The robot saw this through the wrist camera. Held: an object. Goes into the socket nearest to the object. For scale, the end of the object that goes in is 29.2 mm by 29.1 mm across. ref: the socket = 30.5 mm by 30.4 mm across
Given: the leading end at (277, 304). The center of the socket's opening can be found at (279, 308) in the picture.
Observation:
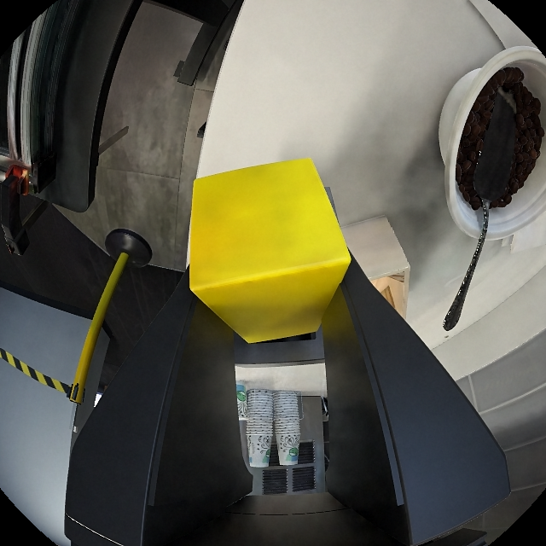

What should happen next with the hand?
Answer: Twist the object 6 degrees clockwise, as seen from its rear end. Then guide it straight in.
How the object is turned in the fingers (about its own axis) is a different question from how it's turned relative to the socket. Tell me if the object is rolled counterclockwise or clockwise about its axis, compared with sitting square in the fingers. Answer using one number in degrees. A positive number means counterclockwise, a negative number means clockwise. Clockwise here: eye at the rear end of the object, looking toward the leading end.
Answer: 7
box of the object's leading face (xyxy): [240, 268, 318, 343]
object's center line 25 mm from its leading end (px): (272, 281)
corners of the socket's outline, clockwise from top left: (245, 280), (309, 275), (316, 339), (246, 343)
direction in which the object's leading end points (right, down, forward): [0.09, 0.43, 0.90]
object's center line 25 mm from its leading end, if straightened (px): (272, 282)
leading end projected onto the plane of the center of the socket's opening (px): (278, 309)
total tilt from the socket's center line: 1 degree
